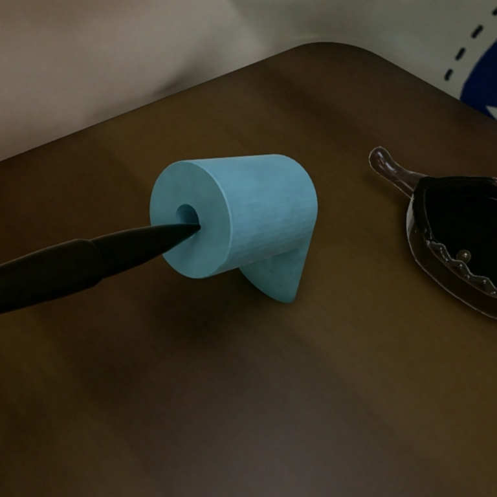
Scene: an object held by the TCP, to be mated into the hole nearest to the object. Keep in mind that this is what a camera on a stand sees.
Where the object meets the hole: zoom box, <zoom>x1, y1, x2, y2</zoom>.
<zoom>120, 150, 260, 290</zoom>
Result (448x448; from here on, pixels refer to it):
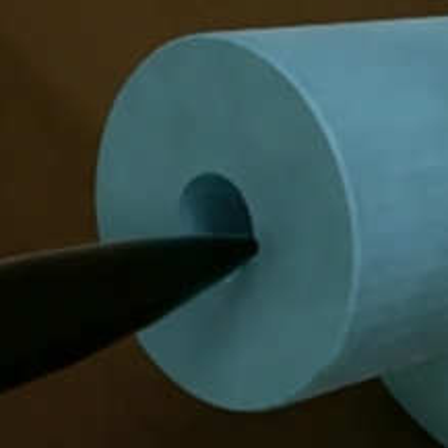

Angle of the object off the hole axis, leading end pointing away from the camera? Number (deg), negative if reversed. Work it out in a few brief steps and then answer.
Leading end at [255, 244]
20 mm back along its center line: [91, 297]
If it were straight, that would be at [80, 281]
The difference has a component of 6.6 px toward the camera
At about 7.39 px/mm, that's 6.6 / 7.39 = 0.9 mm
Its tail end leans asin(0.9 / 20) = 3° that way, so its leading end points away from the camera
=> 3

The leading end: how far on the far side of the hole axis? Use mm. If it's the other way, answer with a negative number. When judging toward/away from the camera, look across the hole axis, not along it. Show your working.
Leading end at [255, 244], hole at [214, 227]
Gap along the axis ≈ 0.4 mm
Pushed straight in, it lands at [258, 244]
Its miss has a component of 39.5 px toward the camera
Scale that way ≈ 7.25 px/mm
Offset = 39.5 / 7.25 = 5.4 mm
=> -5.4

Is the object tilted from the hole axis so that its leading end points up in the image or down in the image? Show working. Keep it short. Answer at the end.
Leading end at [255, 244]
20 mm back along its center line: [91, 297]
If it were straight, that would be at [80, 281]
The difference has a component of 17.2 px down in the image
At about 12.24 px/mm, that's 17.2 / 12.24 = 1.4 mm
Its tail end leans asin(1.4 / 20) = 4° that way, so its leading end points up in the image
=> Up

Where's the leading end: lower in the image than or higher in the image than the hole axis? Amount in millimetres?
2.3 mm lower

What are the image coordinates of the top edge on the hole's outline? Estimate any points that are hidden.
[203, 173]

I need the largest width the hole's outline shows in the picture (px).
111

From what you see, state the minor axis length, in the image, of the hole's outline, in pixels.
73

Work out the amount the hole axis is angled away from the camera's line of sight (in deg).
48

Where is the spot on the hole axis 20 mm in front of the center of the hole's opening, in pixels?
[40, 261]

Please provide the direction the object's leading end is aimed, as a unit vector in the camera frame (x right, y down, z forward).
[0.60, -0.25, 0.76]

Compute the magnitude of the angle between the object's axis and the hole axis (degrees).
5
